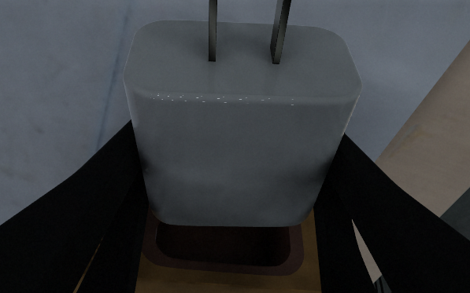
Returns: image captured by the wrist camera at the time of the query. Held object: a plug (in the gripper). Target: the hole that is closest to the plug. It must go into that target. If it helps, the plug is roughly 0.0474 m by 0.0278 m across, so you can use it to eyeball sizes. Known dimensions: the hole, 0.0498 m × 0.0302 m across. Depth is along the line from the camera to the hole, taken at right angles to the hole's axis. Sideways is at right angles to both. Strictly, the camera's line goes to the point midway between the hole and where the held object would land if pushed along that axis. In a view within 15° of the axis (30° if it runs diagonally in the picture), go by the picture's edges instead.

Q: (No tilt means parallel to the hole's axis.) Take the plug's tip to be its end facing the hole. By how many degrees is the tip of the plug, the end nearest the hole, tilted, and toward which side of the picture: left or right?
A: 10° to the right
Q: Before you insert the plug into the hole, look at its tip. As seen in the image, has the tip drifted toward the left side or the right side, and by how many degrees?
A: The right side, 10 degrees
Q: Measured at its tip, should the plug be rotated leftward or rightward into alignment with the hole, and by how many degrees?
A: Leftward, 10°
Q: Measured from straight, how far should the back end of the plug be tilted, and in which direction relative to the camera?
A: 2°, toward the camera
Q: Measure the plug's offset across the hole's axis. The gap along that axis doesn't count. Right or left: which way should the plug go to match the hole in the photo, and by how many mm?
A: Right, 2.8 mm
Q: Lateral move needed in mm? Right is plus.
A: 2.8 mm
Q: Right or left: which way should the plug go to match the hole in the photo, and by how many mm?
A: Right, 2.8 mm
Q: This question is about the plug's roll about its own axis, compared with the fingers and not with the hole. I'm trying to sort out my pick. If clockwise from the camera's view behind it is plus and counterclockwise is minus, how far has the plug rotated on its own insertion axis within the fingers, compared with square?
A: -2°
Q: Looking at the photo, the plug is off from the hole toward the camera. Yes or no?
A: Yes
